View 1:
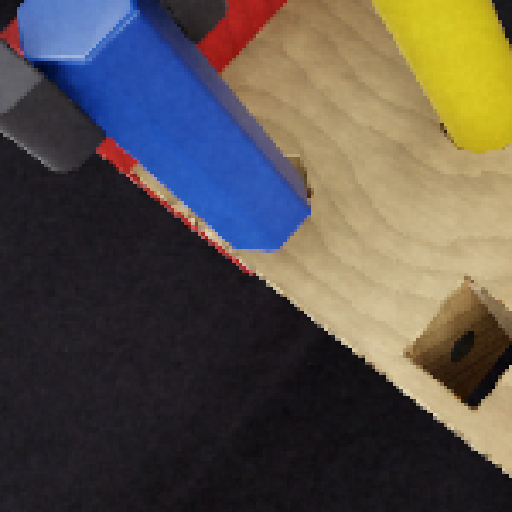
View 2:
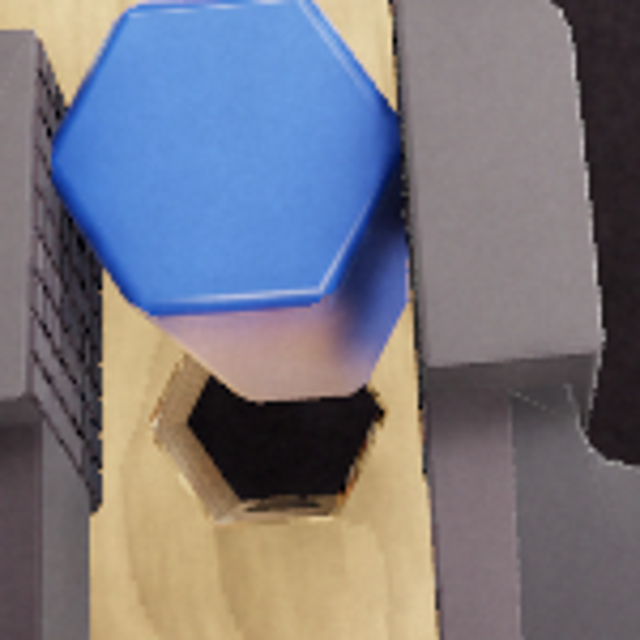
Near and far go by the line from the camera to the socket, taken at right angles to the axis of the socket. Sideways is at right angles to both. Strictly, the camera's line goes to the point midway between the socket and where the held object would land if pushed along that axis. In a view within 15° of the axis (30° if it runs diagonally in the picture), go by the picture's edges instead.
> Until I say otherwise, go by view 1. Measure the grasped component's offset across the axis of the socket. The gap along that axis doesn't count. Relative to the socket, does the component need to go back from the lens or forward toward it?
Back from the lens, 9.1 mm.
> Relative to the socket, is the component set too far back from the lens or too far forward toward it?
Too far forward toward the lens, 9.1 mm.
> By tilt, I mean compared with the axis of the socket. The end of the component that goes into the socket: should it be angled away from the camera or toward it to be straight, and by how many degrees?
Toward the camera, 4°
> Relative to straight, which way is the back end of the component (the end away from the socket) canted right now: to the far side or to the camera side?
Camera side
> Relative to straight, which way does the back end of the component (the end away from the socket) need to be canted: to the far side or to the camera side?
Far side
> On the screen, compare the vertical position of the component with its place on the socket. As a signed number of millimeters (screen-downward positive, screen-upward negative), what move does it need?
-2.0 mm
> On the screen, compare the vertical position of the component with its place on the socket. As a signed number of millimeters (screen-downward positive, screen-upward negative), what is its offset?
+2.0 mm
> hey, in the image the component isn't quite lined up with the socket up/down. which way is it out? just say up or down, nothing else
down
